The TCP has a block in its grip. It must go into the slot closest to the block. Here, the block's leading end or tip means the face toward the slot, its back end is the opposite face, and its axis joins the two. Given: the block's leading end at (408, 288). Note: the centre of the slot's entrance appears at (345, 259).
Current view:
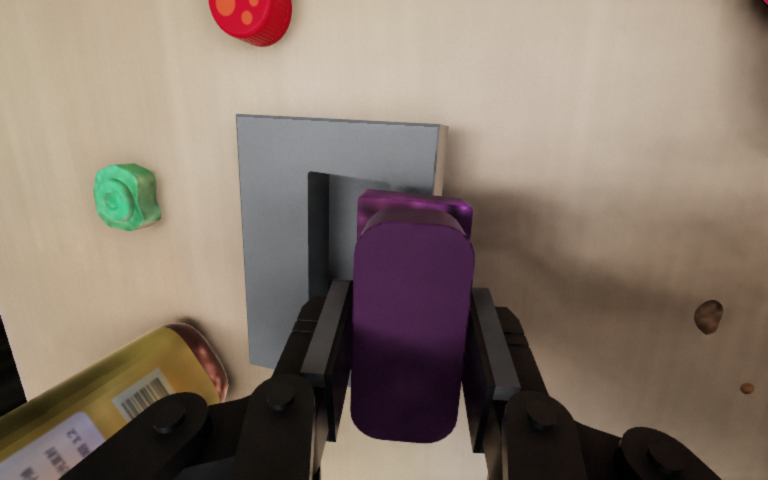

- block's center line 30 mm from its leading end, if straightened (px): (385, 332)
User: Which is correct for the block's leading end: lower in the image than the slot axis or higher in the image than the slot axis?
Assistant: lower
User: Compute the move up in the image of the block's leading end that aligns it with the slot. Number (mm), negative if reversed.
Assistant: 2.7
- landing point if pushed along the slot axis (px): (416, 272)
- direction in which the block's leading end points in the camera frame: [0.07, -0.26, 0.96]
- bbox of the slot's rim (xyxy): [307, 171, 390, 341]
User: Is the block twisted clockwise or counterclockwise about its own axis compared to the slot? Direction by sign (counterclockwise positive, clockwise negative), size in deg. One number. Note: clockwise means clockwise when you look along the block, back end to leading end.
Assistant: 1
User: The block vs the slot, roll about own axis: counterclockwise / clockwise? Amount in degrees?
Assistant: counterclockwise, 1°
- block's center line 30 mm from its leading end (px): (408, 332)
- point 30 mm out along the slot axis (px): (311, 288)
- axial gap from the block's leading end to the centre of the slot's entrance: 15.6 mm
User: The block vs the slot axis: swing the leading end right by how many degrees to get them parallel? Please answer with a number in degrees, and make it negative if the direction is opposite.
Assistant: 11
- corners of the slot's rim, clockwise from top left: (307, 171), (390, 178), (381, 341), (308, 326)
